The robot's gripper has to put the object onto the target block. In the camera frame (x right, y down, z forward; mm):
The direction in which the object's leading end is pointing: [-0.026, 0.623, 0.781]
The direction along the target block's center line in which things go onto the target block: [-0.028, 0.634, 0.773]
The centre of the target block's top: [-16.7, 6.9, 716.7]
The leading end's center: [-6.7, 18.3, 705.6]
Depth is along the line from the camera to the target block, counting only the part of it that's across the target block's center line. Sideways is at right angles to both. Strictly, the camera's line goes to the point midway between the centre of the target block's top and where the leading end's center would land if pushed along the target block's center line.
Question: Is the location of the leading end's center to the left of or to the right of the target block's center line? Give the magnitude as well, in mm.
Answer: 10.1 mm right
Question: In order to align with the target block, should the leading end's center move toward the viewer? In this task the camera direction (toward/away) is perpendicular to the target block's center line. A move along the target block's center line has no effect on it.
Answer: No
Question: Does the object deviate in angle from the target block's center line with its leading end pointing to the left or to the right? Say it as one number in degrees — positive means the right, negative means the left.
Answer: 0
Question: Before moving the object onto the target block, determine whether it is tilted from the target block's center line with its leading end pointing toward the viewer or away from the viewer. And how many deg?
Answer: 1° away
